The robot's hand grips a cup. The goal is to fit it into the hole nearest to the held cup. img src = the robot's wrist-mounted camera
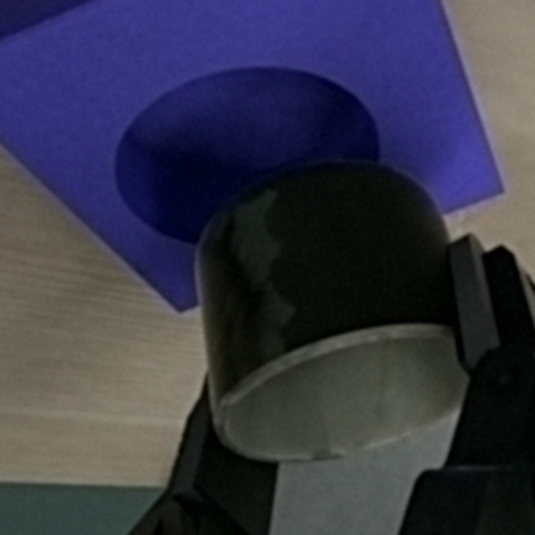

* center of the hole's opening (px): (251, 167)
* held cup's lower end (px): (315, 226)
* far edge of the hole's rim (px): (267, 245)
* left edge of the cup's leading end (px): (206, 248)
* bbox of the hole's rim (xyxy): [114, 66, 379, 247]
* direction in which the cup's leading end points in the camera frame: [-0.21, -0.71, 0.67]
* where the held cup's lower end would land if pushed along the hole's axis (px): (309, 194)
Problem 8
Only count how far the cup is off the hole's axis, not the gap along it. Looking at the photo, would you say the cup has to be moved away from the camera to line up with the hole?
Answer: No
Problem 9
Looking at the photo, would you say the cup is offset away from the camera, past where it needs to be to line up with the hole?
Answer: Yes
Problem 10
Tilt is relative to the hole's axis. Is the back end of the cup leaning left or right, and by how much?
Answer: Right, 2°
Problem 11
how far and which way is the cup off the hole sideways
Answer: 12.6 mm right
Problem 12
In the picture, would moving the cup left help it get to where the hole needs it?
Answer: Yes
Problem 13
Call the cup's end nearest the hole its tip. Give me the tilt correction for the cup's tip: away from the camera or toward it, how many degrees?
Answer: Away from the camera, 3°
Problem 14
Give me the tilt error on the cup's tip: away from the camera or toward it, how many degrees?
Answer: Toward the camera, 3°
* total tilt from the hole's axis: 4°
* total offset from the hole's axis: 1.86 cm
